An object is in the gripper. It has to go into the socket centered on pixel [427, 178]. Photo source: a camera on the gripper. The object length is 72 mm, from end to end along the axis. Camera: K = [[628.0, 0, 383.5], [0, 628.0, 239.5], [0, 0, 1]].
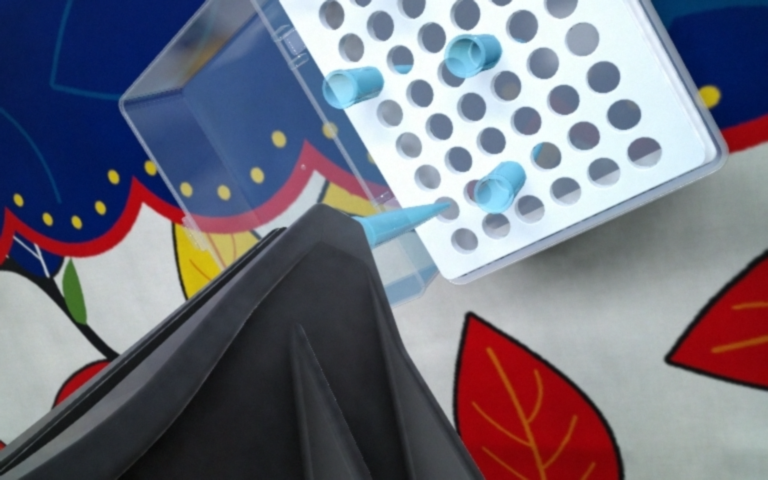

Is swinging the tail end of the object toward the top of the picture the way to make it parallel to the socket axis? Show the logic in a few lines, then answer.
Leading end at (448, 204)
30 mm back along its center line: (402, 220)
If it were straight, that would be at (410, 239)
The difference has a component of 16.6 px toward the top of the picture
At about 3.96 px/mm, that's 16.6 / 3.96 = 4.2 mm
Its tail end leans asin(4.2 / 30) = 8° that way, so its leading end points toward the bottom of the picture
Answer: no
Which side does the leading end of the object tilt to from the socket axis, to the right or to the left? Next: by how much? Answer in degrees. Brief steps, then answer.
Leading end at (448, 204)
30 mm back along its center line: (402, 220)
If it were straight, that would be at (410, 239)
The difference has a component of 8.8 px to the left
At about 3.97 px/mm, that's 8.8 / 3.97 = 2.2 mm
Its tail end leans asin(2.2 / 30) = 4° that way, so its leading end points to the right
Answer: right, 4°
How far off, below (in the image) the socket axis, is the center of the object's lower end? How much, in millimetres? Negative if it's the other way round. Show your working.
Leading end at (448, 204), socket at (427, 178)
Gap along the axis ≈ 2.2 mm
Pushed straight in, it lands at (450, 202)
Its miss has a component of 21.0 px toward the bottom of the picture
Scale that way ≈ 3.41 px/mm
Offset = 21.0 / 3.41 = 6.2 mm
Answer: 6.2
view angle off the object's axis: 22°
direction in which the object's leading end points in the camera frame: [0.45, -0.18, 0.87]
